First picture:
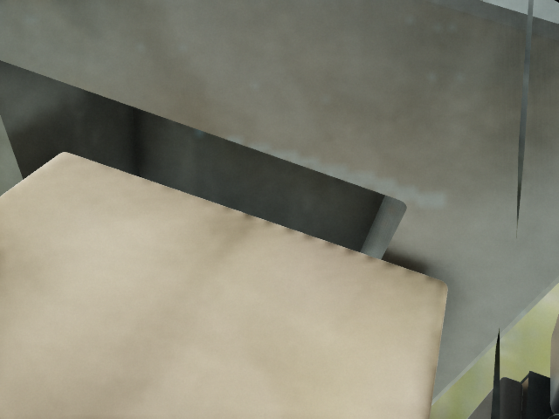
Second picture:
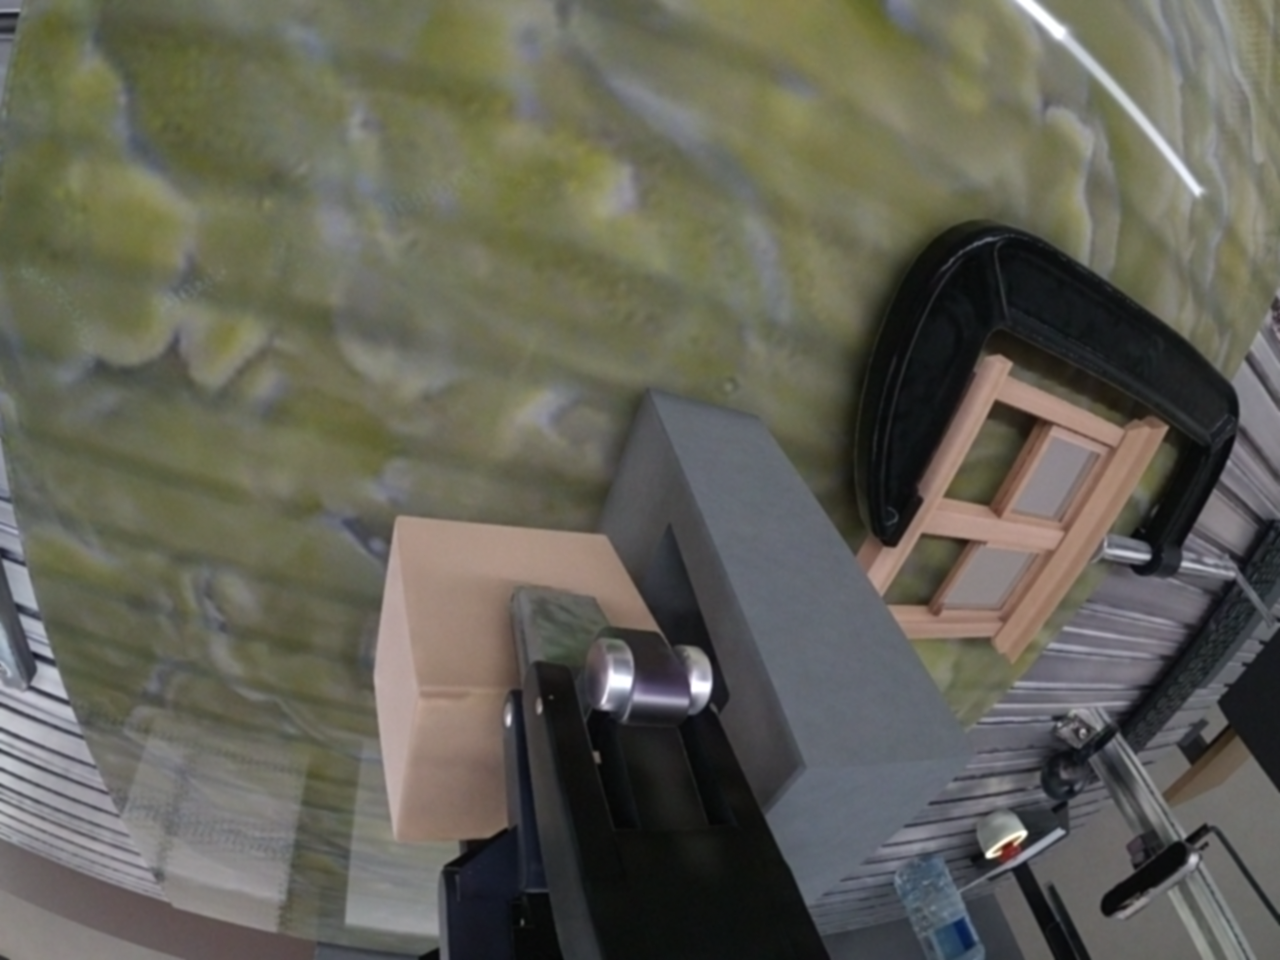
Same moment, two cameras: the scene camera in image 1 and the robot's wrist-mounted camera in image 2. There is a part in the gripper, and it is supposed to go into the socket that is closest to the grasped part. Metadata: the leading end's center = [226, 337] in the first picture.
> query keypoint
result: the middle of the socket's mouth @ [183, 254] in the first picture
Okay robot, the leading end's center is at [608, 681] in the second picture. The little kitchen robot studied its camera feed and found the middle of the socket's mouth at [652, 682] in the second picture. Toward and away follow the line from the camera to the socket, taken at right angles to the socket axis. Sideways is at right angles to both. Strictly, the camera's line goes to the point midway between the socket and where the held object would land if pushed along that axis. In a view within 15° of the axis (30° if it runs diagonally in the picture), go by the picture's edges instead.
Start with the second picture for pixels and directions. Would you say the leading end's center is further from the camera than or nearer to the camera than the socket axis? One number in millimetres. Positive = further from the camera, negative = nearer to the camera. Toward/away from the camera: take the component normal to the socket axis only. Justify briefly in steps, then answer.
The second picture: leading end at [608, 681], socket at [652, 682]
The first picture: leading end at [226, 337], socket at [183, 254]
Let g be the gap along the axis, d the offset away from the second picture's camera, and s the offset downward in the second picture
s ≈ 0.8 mm
In the second picture it looks 12.2 mm out along the axis: 0.93 g + 0.36 d = 12.2
In the first picture it looks 14.1 mm across the axis (right is positive): 0.91 d + 0.42 s = 14.1
Solving: g = 7.3 mm, d = 15.1 mm
=> 15.1

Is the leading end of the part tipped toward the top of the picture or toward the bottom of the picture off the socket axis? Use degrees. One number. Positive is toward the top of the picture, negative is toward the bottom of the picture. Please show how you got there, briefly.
Leading end at [608, 681]
50 mm back along its center line: [431, 682]
If it were straight, that would be at [429, 658]
The difference has a component of 22.3 px toward the bottom of the picture
At about 3.8 px/mm, that's 22.3 / 3.8 = 5.9 mm
Its rear end leans asin(5.9 / 50) = 7° that way, so its leading end points toward the top of the picture
=> 7

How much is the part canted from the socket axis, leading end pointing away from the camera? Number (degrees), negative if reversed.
9

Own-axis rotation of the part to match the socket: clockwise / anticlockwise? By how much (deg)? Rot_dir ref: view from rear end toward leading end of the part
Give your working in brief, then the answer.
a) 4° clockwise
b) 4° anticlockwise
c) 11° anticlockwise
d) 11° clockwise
Across its leading end, its midline runs from [577, 612] to [648, 764]
Matched to the socket, that would run from [579, 607] to [645, 768]
So it's rolled about 4° anticlockwise
=> a

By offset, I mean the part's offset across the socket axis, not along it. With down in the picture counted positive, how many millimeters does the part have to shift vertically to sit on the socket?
-0.8 mm

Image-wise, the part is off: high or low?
Low

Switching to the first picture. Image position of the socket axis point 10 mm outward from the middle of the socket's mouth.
[156, 300]

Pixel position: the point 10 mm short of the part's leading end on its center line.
[201, 381]

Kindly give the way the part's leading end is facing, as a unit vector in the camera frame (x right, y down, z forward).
[0.34, -0.55, 0.76]

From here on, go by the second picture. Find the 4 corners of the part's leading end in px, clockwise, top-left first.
[606, 533], [694, 683], [611, 826], [552, 678]

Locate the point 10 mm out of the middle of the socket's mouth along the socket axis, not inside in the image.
[616, 678]

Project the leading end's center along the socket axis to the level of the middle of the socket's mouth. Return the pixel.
[632, 683]

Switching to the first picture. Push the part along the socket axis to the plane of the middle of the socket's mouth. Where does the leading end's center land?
[241, 305]
